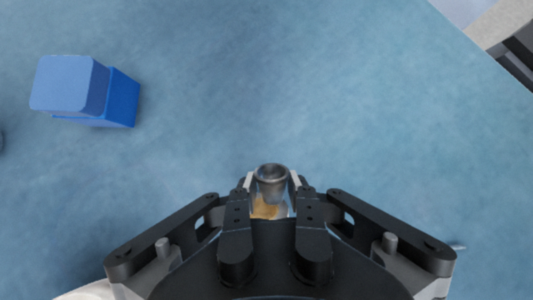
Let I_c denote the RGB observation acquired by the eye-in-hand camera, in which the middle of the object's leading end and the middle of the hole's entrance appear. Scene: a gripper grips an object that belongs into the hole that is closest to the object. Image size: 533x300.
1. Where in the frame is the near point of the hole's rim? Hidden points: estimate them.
(261, 221)
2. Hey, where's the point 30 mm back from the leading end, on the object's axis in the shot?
(271, 172)
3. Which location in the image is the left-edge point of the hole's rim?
(246, 210)
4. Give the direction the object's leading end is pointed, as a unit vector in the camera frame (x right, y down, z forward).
[0.05, 0.91, 0.41]
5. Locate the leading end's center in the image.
(272, 198)
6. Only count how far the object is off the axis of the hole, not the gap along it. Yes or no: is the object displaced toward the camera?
No
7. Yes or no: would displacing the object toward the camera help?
Yes
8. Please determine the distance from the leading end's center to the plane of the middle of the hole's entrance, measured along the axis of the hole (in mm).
3 mm
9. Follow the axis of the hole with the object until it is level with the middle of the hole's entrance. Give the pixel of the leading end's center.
(272, 200)
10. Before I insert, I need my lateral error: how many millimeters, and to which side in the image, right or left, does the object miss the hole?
11 mm, right
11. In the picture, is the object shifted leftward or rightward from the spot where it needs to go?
It's shifted rightward.
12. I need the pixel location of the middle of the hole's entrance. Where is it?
(261, 209)
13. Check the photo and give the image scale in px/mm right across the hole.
1.1
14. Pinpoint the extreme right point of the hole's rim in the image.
(276, 208)
